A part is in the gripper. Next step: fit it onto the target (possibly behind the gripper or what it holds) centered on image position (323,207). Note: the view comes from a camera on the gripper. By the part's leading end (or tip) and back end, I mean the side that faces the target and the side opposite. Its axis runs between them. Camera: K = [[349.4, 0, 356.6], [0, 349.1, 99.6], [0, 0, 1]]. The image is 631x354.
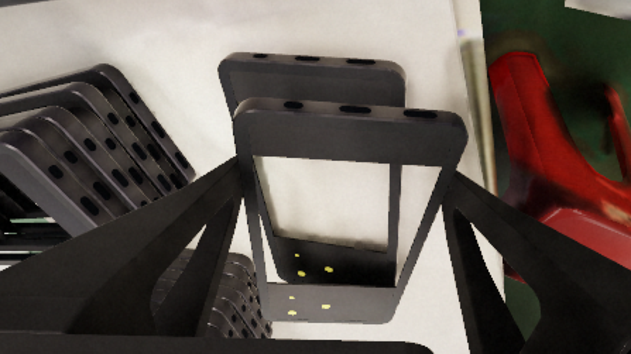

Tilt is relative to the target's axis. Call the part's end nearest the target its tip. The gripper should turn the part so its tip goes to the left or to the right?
So the tip goes to the right.
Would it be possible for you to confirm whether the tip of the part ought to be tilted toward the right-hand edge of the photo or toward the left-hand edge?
It ought to be tilted toward the right-hand edge.
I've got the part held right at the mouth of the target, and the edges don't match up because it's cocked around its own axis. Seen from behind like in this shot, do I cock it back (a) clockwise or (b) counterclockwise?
b
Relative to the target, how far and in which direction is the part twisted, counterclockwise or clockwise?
It's twisted 8° clockwise.
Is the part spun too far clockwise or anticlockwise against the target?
clockwise
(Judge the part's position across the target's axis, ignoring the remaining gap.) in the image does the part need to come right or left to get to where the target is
left
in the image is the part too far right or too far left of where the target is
too far right
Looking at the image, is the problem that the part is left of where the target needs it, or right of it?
It's right of it.
